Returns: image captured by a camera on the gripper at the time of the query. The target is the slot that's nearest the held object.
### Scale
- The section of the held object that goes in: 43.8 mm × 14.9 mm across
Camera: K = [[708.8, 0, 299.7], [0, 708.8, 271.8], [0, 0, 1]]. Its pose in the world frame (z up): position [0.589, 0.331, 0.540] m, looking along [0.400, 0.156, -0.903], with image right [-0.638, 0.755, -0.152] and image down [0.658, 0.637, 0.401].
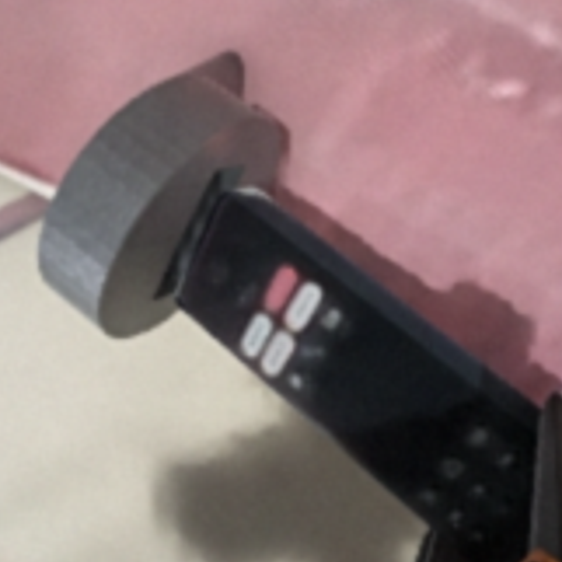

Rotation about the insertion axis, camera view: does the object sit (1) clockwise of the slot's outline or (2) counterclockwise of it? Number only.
2
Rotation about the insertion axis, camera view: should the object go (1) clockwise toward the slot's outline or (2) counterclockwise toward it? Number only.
1
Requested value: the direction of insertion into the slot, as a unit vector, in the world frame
[0.20, -0.93, -0.31]
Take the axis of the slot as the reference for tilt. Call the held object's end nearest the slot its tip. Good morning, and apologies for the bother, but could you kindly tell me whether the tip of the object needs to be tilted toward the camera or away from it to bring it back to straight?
Toward
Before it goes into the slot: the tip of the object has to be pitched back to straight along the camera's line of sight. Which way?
Toward the lens
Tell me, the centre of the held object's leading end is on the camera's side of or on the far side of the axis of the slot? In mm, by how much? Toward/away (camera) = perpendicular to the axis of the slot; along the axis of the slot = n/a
Hard to tell from this view: probably between 6.0 mm to the camera's side and 7.0 mm to the far side. I'd look again from closer, or from another side.
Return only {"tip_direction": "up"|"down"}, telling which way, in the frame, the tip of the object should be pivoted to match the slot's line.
{"tip_direction": "down"}
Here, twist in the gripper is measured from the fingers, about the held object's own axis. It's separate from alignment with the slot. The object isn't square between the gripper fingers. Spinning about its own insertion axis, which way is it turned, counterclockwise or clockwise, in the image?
counterclockwise
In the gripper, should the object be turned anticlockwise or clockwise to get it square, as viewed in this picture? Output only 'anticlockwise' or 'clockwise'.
clockwise
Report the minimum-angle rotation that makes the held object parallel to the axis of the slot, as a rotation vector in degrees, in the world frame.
[-4, -1, 0]
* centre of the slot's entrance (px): (198, 233)
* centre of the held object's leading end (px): (207, 241)
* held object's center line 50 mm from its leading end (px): (336, 347)
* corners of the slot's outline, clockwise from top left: (214, 169), (248, 162), (184, 287), (149, 303)
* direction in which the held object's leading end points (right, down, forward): [-0.75, -0.60, 0.27]
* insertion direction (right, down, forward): [-0.78, -0.58, 0.21]
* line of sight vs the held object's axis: 67°
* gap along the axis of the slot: 3.9 mm
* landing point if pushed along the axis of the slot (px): (198, 233)
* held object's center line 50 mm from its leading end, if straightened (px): (341, 342)
